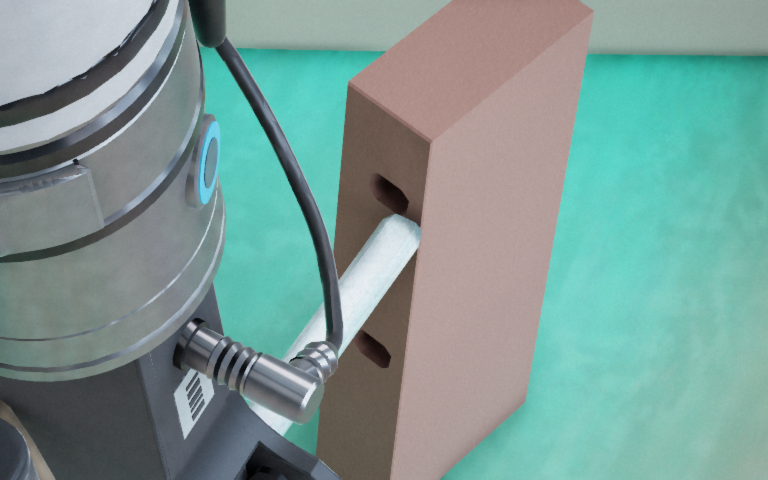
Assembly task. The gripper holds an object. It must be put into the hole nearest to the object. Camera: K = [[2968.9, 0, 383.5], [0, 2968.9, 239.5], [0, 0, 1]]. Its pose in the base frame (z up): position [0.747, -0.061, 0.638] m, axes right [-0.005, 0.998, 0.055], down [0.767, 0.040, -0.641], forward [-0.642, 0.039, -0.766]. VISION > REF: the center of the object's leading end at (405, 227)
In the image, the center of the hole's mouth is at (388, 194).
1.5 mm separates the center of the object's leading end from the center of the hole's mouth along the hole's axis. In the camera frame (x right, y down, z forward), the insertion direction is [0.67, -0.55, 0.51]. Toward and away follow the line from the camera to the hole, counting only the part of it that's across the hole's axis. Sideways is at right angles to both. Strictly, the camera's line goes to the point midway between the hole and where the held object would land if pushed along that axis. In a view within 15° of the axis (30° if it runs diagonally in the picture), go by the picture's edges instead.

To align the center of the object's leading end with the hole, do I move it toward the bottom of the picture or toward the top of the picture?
Up
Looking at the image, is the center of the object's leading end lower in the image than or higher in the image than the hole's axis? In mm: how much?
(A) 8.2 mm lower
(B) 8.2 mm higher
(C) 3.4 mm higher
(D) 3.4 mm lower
A
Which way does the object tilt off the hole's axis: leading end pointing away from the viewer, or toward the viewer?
Away
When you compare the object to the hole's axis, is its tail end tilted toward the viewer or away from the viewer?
Toward
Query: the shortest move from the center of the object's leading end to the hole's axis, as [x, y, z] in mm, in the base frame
[-4.5, -5.1, 4.7]
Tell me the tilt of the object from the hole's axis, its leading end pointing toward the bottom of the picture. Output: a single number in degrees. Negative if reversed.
-12.0
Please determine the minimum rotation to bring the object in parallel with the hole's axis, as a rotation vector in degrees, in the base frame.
[-2, -2, -12]
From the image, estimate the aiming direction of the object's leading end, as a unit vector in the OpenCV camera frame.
[0.49, -0.68, 0.55]
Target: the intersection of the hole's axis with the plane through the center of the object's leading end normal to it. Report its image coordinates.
(384, 198)
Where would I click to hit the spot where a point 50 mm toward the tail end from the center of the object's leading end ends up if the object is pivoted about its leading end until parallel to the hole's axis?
(255, 351)
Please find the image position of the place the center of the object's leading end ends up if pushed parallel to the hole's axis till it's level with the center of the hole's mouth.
(409, 223)
